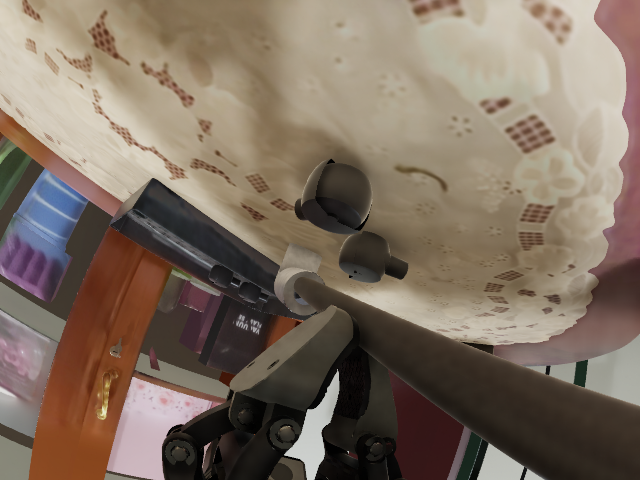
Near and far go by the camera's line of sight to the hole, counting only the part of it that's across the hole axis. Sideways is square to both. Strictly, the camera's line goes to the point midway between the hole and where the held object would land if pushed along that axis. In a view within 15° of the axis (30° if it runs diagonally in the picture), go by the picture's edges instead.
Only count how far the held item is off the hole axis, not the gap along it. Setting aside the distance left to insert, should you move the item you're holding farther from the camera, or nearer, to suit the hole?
Farther
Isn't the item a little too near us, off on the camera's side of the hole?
Yes
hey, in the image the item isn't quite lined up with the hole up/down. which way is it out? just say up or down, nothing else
up
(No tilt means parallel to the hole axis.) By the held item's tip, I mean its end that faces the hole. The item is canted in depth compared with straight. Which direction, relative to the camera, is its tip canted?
Away from the camera
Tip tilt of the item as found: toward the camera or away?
As found, the tip is tilted 3° away from the camera.
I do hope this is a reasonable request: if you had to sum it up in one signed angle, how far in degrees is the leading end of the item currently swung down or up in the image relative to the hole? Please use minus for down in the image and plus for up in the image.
+2°
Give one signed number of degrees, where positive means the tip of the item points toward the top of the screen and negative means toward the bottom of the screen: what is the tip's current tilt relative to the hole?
2
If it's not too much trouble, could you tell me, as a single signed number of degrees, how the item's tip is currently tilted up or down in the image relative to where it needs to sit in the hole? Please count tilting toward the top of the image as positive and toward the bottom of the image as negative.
+2°
